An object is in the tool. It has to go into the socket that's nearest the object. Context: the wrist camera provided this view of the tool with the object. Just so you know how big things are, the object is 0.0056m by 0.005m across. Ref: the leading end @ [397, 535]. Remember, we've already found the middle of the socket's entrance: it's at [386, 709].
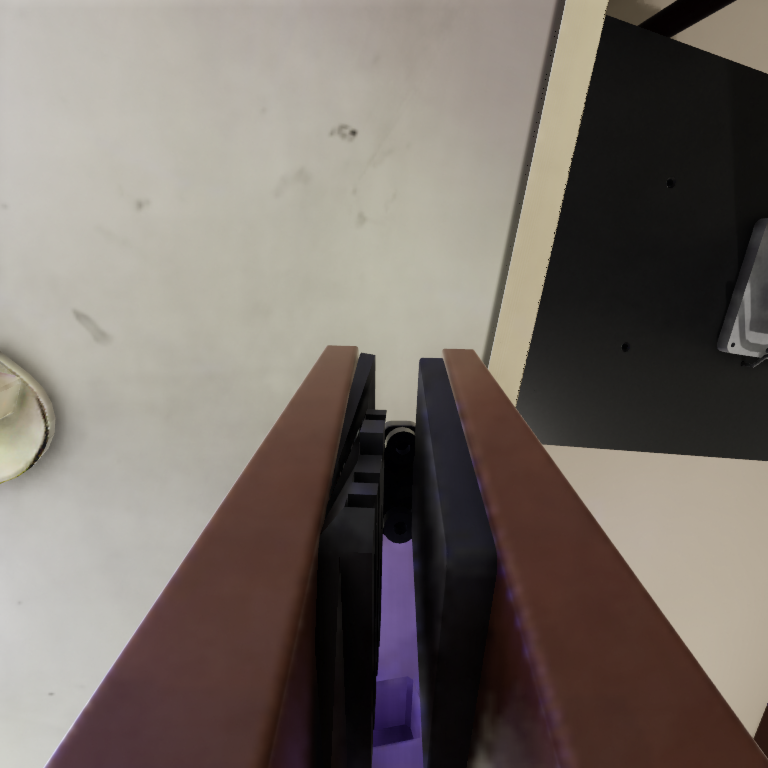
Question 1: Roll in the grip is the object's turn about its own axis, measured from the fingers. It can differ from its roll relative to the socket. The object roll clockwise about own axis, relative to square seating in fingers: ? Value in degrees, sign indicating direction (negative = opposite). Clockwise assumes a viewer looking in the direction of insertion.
-5
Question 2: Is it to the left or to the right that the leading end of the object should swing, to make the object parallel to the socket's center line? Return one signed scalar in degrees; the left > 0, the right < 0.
0
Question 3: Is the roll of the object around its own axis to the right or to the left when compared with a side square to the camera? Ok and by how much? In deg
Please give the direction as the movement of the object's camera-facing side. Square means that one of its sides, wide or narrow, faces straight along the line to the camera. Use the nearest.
7° right
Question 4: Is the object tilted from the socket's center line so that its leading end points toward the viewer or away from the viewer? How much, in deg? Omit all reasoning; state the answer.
3° toward
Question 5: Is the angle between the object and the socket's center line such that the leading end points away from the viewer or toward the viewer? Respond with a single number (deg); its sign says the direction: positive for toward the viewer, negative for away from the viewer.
+3
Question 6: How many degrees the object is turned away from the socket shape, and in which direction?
9° clockwise
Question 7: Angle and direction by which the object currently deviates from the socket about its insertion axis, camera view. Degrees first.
9° clockwise
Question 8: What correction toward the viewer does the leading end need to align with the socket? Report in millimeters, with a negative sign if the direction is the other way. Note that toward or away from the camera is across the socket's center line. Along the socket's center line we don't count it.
+4
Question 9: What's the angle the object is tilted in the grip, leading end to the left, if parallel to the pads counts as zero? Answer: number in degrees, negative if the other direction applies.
0
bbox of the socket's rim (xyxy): [347, 677, 426, 748]
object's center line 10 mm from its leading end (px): [400, 472]
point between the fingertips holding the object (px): [396, 439]
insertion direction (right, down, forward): [-0.03, 0.97, 0.25]
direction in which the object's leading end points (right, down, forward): [-0.03, 0.98, 0.20]
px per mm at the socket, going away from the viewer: 5.9
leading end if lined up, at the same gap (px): [393, 549]
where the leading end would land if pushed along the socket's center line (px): [391, 690]
